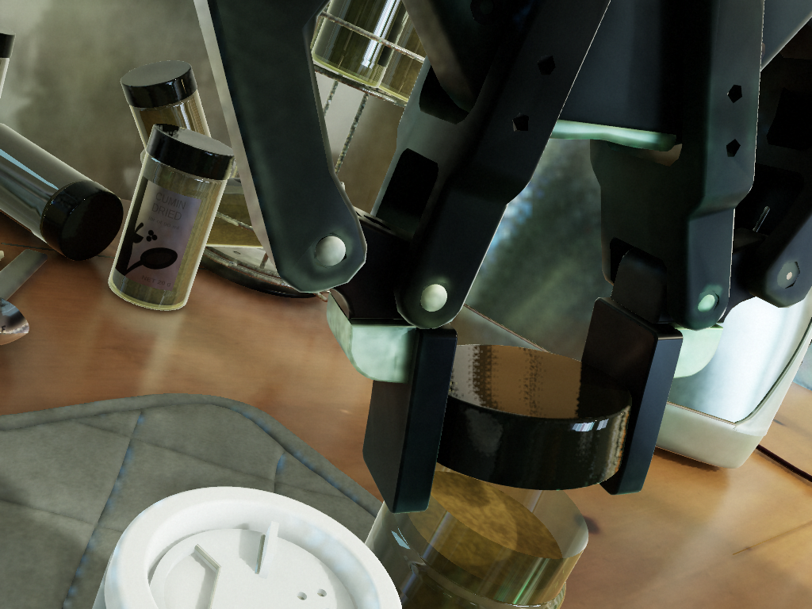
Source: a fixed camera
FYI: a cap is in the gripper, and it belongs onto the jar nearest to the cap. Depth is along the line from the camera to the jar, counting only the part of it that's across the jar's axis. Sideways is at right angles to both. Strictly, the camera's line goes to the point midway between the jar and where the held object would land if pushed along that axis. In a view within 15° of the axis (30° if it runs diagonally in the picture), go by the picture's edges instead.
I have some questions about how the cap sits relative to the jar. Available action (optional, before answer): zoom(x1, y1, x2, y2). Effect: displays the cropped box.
zoom(300, 219, 690, 609)
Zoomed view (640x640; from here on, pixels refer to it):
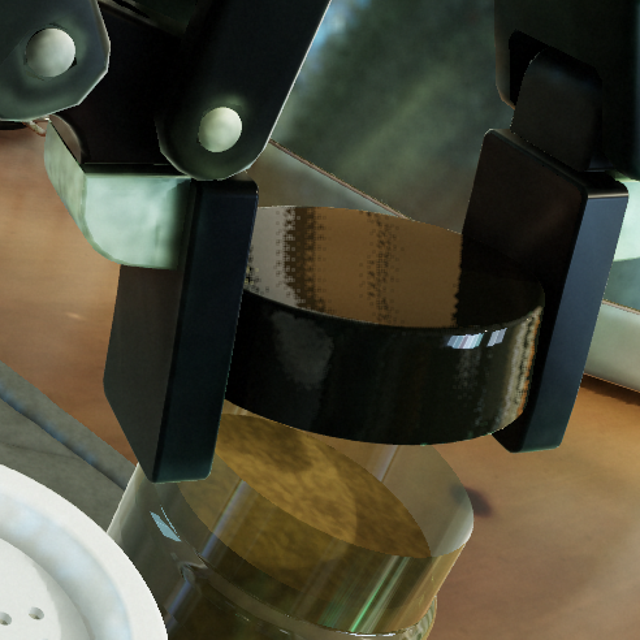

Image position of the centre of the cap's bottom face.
[349, 360]

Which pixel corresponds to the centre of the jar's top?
[301, 502]

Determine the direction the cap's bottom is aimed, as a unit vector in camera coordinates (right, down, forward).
[-0.10, 0.97, 0.24]

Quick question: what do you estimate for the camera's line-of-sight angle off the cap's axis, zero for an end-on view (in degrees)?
67°

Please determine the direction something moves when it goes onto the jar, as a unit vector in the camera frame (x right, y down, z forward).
[-0.38, 0.88, 0.28]

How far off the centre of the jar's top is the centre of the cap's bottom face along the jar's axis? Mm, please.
20.6 mm

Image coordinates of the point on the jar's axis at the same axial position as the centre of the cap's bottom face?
[369, 371]

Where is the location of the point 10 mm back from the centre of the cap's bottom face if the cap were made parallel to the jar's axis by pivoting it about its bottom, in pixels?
[383, 293]

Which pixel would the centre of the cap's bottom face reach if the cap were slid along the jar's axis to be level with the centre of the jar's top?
[283, 490]

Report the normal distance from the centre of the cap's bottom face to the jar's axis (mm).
2.8 mm

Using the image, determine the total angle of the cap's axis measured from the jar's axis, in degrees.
17°
